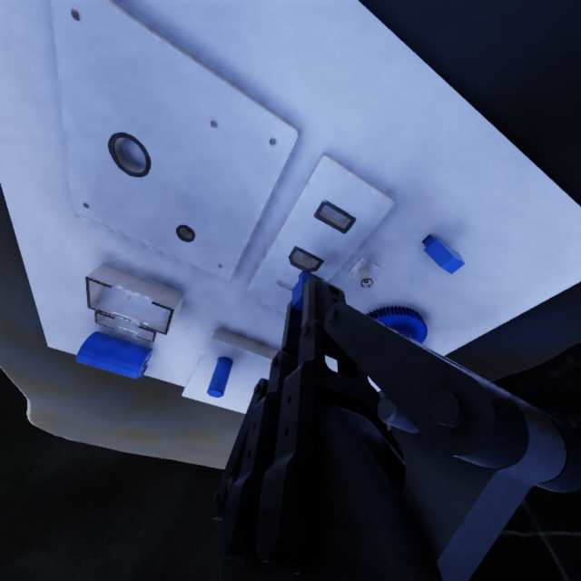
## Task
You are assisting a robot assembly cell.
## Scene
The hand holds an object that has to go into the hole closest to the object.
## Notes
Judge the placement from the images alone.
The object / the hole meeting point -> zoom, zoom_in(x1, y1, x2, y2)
zoom_in(250, 230, 350, 330)
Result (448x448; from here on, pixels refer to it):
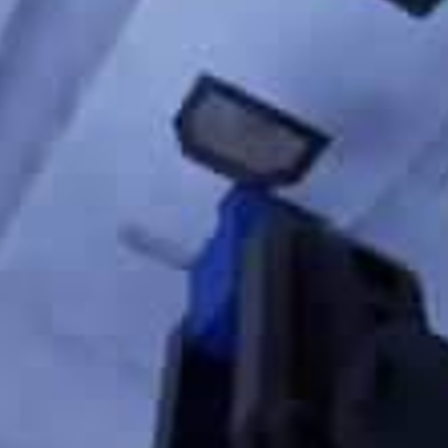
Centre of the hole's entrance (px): [244, 139]
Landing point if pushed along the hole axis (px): [272, 156]
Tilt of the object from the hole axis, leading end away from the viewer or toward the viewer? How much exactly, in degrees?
1° toward
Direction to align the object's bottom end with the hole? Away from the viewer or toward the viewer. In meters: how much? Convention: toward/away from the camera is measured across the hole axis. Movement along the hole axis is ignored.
0.0032 m toward
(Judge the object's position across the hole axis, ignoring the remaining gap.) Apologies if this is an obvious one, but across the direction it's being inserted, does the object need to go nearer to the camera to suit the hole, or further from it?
nearer
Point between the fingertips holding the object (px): [283, 331]
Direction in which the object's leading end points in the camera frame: [0.02, -0.67, 0.75]
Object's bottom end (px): [272, 218]
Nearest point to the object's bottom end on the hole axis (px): [241, 200]
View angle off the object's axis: 39°
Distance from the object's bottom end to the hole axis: 0.0056 m
